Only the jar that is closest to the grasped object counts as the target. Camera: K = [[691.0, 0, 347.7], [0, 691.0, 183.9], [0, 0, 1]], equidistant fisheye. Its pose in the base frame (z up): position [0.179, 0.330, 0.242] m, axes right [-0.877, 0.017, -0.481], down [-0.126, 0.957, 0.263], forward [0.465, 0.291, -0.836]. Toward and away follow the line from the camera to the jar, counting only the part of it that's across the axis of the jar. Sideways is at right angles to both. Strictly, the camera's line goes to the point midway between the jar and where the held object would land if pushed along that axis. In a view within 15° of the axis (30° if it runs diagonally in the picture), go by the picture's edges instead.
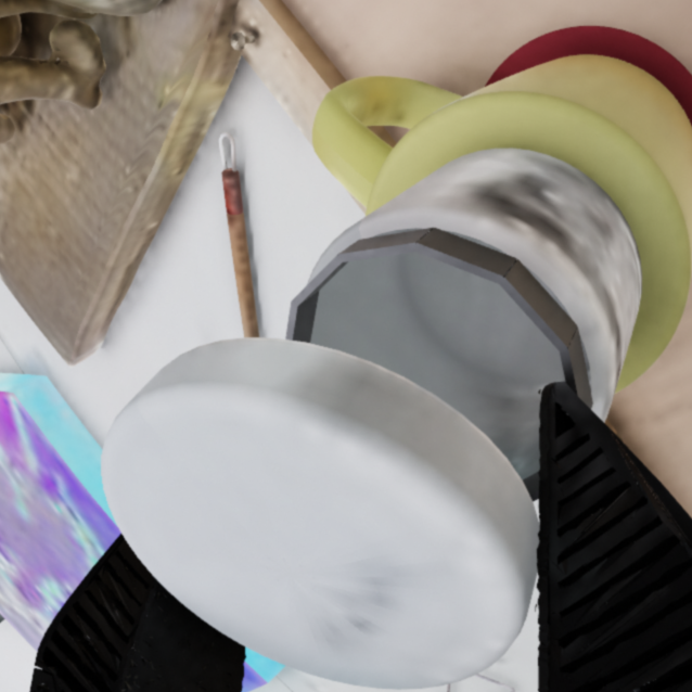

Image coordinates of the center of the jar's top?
[420, 397]

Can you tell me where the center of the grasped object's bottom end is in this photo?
[322, 516]

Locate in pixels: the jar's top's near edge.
[508, 281]

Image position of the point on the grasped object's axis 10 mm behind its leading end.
[292, 569]

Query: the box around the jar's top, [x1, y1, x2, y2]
[283, 243, 583, 521]

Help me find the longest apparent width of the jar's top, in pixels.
321 px

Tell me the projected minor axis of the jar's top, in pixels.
250 px

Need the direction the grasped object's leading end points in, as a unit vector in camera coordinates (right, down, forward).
[0.35, -0.36, 0.86]

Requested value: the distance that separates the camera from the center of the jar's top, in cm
11.2 cm

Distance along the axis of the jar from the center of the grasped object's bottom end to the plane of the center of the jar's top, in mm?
26.6 mm

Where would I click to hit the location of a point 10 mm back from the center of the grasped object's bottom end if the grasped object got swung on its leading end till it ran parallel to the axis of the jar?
[282, 562]

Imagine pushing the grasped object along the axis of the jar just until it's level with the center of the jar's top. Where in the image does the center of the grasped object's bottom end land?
[404, 417]

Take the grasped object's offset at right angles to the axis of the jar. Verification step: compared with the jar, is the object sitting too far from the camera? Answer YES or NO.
YES

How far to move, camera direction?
5.4 mm toward the camera.

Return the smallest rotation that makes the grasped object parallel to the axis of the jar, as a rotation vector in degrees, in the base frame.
[5, 8, 0]

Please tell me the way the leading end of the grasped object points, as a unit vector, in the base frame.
[0.14, -0.08, -0.99]

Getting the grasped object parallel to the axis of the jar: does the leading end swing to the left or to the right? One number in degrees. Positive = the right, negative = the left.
9

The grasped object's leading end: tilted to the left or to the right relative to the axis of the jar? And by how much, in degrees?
Left, 9°

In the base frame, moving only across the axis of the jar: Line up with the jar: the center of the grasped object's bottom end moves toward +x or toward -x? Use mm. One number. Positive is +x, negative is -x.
-2.6

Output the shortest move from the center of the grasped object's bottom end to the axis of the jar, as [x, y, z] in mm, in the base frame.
[-2.6, -4.7, 0.0]

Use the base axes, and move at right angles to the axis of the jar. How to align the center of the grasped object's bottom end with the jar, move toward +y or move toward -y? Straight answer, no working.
-y

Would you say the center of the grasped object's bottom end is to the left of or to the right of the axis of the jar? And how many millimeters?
0.0 mm

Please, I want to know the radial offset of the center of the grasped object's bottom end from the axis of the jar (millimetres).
5.4 mm
